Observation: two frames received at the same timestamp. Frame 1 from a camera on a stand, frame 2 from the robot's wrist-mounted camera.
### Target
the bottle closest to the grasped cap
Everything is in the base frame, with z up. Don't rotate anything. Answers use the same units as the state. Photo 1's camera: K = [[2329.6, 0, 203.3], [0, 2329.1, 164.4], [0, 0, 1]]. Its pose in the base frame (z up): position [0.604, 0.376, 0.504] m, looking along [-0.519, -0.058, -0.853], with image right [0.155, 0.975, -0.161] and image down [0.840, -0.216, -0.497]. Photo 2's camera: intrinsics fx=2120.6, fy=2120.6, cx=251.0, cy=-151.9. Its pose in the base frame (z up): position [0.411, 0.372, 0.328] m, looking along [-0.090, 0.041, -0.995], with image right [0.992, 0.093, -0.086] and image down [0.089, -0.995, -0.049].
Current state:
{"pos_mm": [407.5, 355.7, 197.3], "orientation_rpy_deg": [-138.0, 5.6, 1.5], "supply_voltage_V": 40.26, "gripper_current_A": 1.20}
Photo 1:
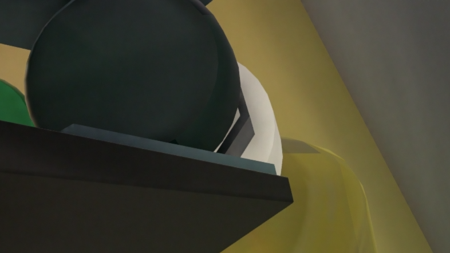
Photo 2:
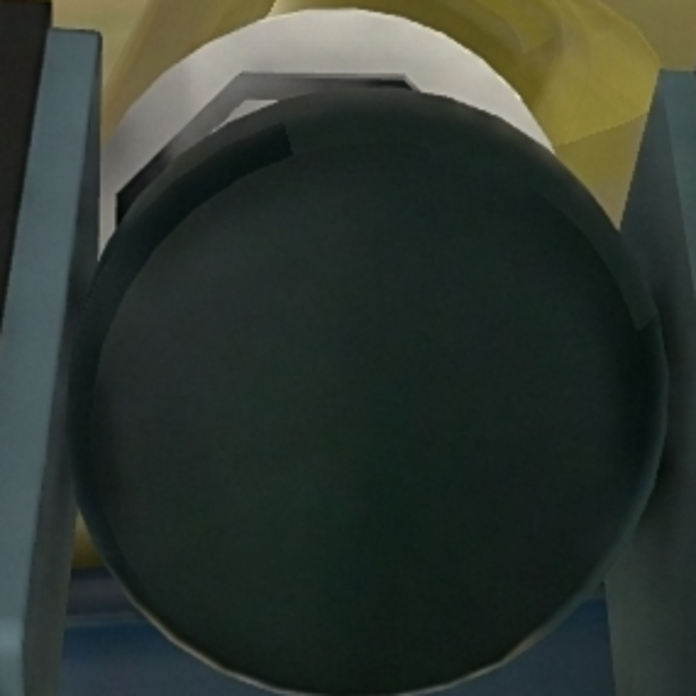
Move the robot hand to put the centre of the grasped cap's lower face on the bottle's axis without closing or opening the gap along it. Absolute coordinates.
[404.3, 358.4, 197.3]
